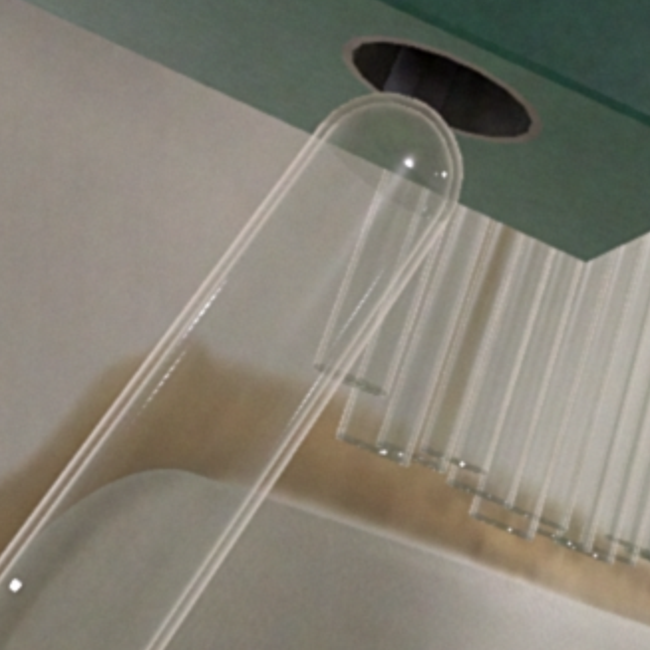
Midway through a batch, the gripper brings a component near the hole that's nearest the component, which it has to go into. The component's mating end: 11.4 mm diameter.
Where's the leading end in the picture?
(427, 110)

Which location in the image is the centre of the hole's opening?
(440, 91)

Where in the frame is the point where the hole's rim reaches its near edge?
(453, 59)

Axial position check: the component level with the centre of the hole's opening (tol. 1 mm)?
yes

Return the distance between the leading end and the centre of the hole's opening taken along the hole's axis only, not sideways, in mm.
0.5

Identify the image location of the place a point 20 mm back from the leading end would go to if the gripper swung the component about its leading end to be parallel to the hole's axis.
(317, 374)

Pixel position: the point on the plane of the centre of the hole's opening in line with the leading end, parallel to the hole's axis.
(429, 104)

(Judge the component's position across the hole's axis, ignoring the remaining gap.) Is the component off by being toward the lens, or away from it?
Away from the lens, 3.5 mm.
